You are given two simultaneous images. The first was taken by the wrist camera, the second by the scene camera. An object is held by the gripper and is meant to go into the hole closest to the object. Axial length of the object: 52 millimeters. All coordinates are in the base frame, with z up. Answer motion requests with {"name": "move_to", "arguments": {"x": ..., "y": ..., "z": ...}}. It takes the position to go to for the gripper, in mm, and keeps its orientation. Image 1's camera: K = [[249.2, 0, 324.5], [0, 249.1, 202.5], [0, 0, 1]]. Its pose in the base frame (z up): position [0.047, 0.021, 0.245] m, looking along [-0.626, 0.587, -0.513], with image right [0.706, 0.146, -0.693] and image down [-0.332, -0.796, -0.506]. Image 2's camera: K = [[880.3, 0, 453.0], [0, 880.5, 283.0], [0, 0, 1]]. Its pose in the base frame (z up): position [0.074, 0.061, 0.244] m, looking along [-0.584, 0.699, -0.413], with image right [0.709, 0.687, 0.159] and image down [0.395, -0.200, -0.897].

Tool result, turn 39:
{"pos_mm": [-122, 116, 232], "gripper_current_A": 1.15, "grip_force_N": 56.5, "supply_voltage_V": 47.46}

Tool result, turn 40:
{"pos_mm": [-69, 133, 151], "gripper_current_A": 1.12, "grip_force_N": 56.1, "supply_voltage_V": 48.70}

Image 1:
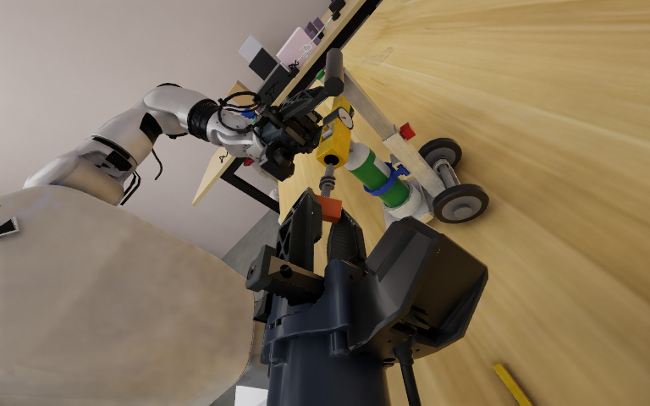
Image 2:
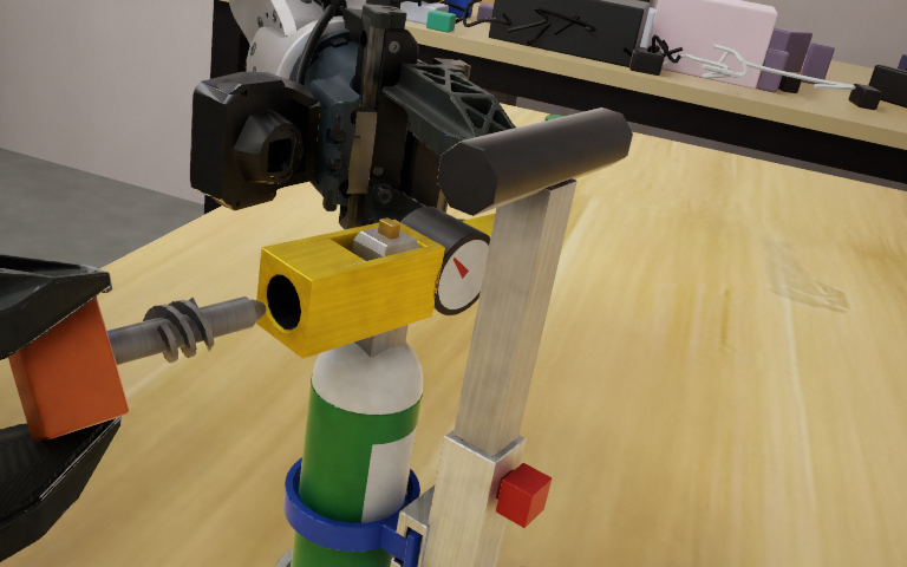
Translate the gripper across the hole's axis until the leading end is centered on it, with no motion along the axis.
{"name": "move_to", "arguments": {"x": -71, "y": 133, "z": 150}}
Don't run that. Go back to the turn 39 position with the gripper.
{"name": "move_to", "arguments": {"x": -122, "y": 116, "z": 232}}
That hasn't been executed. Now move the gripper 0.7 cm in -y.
{"name": "move_to", "arguments": {"x": -69, "y": 126, "z": 151}}
